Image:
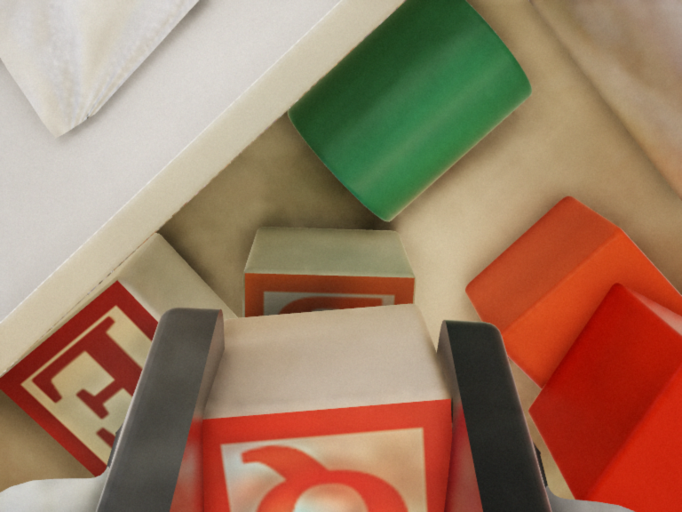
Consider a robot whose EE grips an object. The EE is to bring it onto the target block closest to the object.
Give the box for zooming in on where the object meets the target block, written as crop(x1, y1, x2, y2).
crop(70, 132, 450, 512)
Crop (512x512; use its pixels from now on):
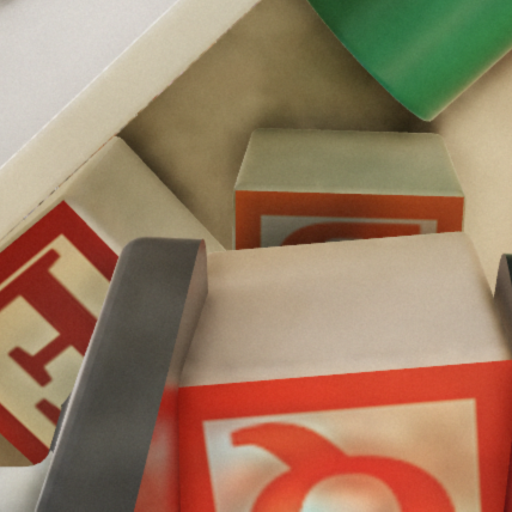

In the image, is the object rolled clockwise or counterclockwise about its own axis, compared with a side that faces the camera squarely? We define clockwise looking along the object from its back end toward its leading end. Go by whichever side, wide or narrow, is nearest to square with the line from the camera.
Counterclockwise

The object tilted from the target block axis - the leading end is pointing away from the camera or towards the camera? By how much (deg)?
0°

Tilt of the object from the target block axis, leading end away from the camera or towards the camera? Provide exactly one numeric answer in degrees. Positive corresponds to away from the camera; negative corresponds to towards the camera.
0

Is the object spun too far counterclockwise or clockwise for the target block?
Counterclockwise

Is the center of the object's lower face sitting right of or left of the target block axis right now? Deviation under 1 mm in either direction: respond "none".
none

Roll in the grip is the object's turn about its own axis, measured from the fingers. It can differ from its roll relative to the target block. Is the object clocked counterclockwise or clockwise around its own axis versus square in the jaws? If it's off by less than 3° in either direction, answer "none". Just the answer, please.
Counterclockwise

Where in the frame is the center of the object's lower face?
[347, 361]

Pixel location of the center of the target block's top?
[346, 298]

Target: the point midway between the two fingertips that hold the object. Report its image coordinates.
[347, 318]

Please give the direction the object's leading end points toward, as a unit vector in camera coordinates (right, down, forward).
[-0.02, -0.29, 0.96]

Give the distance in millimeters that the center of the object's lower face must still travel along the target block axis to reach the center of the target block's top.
16.4 mm

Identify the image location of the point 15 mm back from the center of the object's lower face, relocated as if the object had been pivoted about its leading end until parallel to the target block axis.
[349, 433]

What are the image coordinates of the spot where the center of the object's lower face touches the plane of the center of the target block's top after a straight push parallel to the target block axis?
[346, 300]
